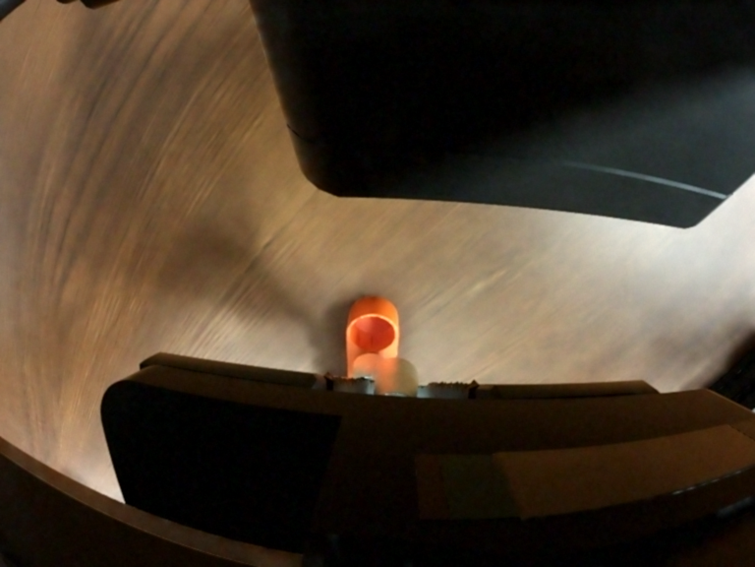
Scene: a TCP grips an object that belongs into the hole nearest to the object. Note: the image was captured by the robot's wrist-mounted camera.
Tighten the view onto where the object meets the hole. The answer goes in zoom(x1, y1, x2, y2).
zoom(330, 310, 500, 480)
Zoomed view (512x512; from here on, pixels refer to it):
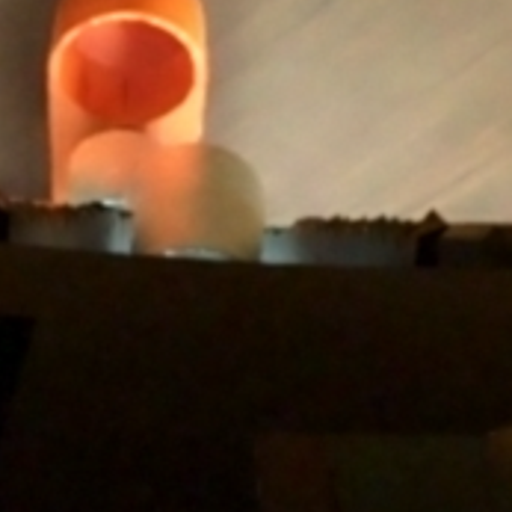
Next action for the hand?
Tilt the object's back end 14° away from the viewer, pivoting on its leading end. Shift the object 8.0 mm to the left and 8.1 mm toward the viewer. Then guide it straight in.
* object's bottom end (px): (194, 200)
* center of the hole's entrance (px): (126, 73)
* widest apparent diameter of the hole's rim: 135 px
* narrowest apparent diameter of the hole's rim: 103 px
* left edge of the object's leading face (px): (125, 198)
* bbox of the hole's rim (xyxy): [59, 19, 194, 123]
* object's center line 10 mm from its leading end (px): (194, 250)
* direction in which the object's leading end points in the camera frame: [0.05, -0.30, 0.95]
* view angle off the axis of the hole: 40°
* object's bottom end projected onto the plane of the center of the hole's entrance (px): (193, 125)
